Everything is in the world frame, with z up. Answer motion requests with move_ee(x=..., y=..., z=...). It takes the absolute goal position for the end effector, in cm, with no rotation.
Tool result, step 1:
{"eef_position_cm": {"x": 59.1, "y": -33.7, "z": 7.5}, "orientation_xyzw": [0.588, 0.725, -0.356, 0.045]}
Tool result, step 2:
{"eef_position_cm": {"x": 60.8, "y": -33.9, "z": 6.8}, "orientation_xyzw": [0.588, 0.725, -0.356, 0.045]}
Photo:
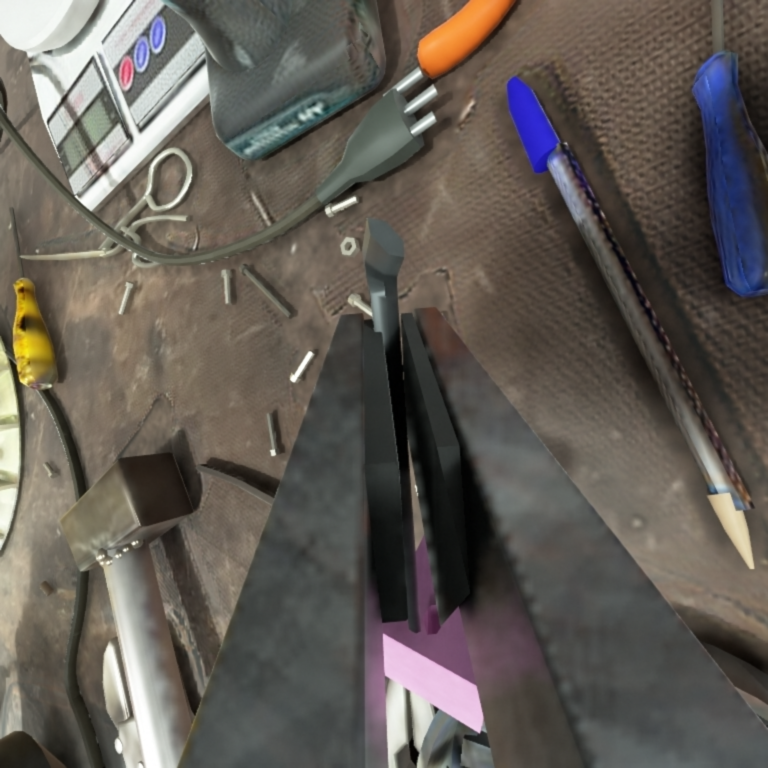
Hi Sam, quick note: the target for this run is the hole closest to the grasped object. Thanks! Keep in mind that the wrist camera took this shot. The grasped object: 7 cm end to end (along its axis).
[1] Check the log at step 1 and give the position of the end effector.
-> {"x": 59.1, "y": -33.7, "z": 7.5}
